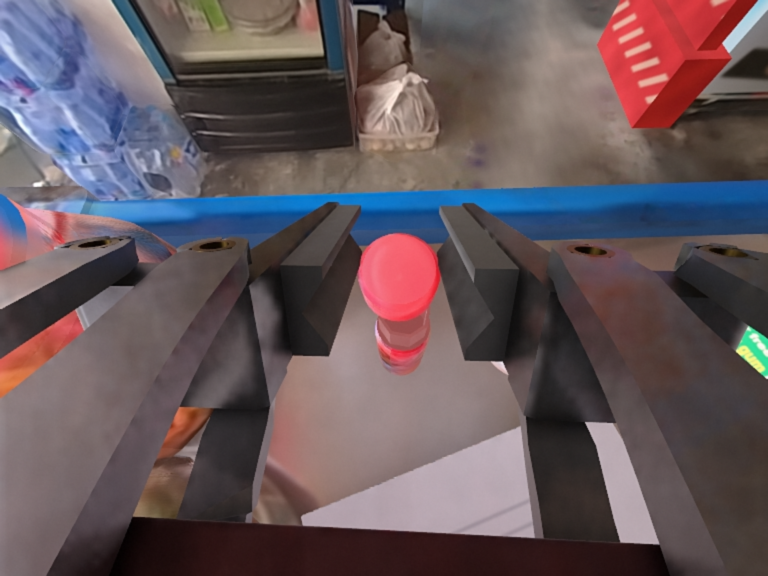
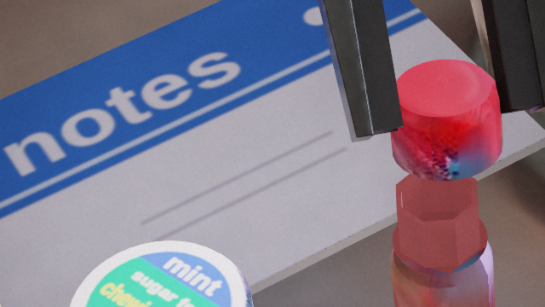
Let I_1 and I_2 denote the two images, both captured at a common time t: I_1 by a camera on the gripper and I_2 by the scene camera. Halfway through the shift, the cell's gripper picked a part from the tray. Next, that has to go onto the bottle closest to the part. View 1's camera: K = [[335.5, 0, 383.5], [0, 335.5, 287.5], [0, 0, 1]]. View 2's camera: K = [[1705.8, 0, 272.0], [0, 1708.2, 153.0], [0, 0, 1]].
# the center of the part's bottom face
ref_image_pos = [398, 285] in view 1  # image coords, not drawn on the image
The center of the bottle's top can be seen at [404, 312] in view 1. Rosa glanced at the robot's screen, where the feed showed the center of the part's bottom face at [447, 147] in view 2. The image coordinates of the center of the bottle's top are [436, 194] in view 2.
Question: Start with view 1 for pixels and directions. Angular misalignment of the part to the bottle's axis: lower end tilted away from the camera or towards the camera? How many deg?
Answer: 6.9° away

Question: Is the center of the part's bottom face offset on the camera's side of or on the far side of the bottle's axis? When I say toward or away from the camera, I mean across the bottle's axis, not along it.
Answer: far side

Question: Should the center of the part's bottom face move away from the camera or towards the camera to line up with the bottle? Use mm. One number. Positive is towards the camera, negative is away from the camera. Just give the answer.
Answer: 4
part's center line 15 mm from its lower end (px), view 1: [398, 272]
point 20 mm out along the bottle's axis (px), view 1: [406, 295]
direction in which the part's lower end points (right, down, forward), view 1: [0.03, 0.28, 0.96]
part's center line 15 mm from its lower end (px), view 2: [443, 101]
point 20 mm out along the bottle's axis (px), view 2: [432, 142]
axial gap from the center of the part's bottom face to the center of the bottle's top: 21 mm
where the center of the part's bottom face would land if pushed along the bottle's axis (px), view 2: [450, 202]
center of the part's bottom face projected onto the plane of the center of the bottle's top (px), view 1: [397, 303]

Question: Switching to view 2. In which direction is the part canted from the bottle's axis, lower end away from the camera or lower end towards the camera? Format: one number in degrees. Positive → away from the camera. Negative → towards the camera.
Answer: -6.9

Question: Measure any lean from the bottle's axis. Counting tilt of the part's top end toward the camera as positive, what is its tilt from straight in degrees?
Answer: -6.9°
